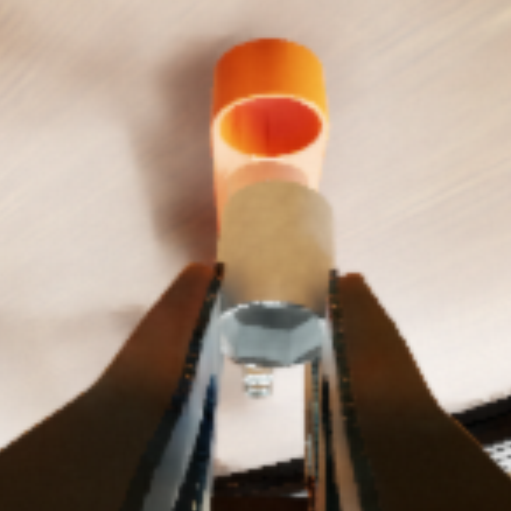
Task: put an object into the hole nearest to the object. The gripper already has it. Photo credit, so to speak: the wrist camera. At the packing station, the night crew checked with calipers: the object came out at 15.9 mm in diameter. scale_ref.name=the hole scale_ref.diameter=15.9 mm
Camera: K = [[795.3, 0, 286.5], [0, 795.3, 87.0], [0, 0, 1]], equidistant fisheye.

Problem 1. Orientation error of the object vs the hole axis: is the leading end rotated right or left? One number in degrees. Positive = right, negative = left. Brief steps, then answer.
Leading end at (278, 217)
20 mm back along its center line: (273, 333)
If it were straight, that would be at (283, 350)
The difference has a component of 9.5 px left
At about 7.92 px/mm, that's 9.5 / 7.92 = 1.2 mm
Its tail end leans asin(1.2 / 20) = 3° that way, so its leading end points right
Final answer: 3
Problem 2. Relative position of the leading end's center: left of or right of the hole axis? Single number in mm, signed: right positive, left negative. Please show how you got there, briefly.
Leading end at (278, 217), hole at (270, 128)
Gap along the axis ≈ 17.9 mm
Pushed straight in, it lands at (274, 115)
Its miss has a component of 4.2 px right
Scale that way ≈ 6.43 px/mm
Offset = 4.2 / 6.43 = 0.7 mm
Final answer: 0.7
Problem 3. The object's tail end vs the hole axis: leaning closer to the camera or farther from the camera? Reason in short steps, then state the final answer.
If it were straight, the object would be seen about 61° from end-on
It's seen about 47° from end-on
Its tail end leans 61 - 47 = 14° closer to the camera, so its leading end points farther from the camera
Final answer: closer
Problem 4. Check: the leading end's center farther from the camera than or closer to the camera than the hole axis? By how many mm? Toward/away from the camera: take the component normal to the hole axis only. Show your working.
Leading end at (278, 217), hole at (270, 128)
Gap along the axis ≈ 17.9 mm
Pushed straight in, it lands at (274, 115)
Its miss has a component of 12.9 px closer to the camera
Scale that way ≈ 3.8 px/mm
Offset = 12.9 / 3.8 = 3.4 mm
Final answer: closer, 3.4 mm
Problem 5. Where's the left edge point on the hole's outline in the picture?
(219, 130)
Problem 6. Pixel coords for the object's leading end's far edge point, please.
(278, 253)
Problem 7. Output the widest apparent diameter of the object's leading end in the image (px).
112 px
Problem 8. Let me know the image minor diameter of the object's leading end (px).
76 px
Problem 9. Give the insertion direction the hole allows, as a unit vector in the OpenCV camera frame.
[-0.04, -0.78, 0.63]
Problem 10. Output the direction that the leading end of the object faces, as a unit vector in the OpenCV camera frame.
[0.02, -0.61, 0.79]
